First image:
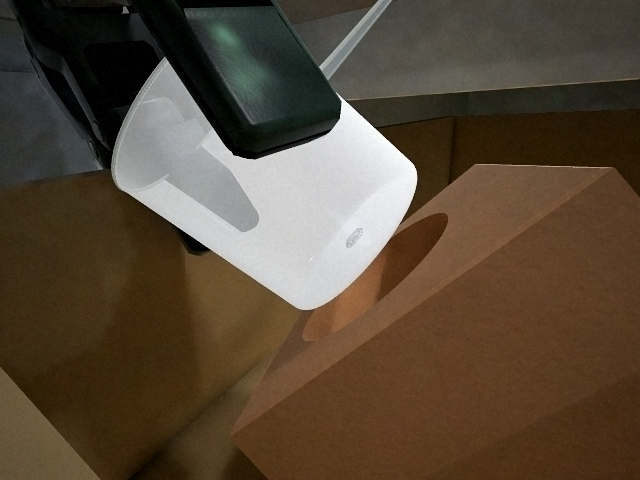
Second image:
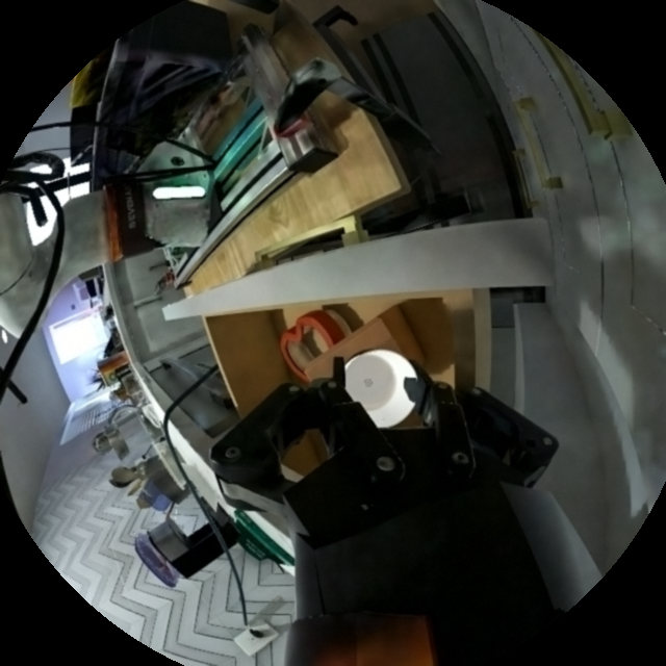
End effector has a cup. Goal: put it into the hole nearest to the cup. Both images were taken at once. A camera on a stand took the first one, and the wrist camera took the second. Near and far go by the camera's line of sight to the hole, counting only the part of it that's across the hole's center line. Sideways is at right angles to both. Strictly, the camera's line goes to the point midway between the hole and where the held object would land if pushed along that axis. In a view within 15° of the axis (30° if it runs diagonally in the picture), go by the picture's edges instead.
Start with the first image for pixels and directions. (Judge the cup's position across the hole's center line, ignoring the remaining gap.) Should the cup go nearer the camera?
No

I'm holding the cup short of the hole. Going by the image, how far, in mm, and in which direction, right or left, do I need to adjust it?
3 mm, left

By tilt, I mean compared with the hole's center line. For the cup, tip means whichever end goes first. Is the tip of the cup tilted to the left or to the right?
The tip is tilted to the right.

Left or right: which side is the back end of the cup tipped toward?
Left

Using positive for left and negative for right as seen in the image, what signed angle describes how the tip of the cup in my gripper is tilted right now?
-10°

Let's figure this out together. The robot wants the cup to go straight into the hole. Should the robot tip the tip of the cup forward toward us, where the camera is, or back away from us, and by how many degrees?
Forward toward us, 9 degrees.
